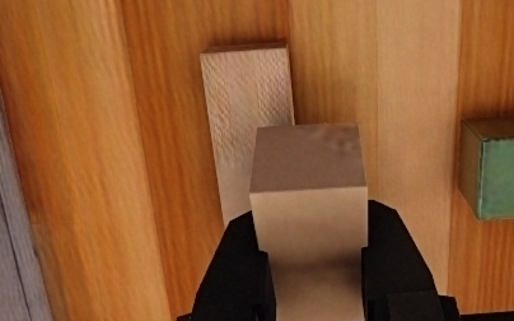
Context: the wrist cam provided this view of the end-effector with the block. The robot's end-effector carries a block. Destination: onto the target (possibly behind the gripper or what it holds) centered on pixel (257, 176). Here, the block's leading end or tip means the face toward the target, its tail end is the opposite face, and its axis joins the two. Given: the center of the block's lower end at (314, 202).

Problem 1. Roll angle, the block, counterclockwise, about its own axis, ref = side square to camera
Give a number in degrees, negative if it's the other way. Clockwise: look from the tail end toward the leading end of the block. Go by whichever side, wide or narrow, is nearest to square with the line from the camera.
3
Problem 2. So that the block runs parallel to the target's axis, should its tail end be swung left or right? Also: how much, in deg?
left, 4°
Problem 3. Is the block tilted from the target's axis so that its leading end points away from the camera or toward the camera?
toward
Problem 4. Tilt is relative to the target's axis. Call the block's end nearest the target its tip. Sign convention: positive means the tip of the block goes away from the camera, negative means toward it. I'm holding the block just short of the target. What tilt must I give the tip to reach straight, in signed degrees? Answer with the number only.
17
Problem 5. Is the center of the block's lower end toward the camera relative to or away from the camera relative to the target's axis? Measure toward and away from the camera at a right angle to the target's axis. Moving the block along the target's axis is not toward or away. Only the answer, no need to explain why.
toward
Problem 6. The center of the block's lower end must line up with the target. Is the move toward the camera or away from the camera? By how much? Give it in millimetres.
away, 3.9 mm
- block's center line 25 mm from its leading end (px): (315, 261)
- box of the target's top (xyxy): [198, 46, 307, 286]
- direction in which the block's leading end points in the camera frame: [-0.05, -0.62, 0.78]
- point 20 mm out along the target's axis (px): (250, 198)
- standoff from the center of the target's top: 24.6 mm
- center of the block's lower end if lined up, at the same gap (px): (249, 204)
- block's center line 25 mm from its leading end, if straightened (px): (313, 239)
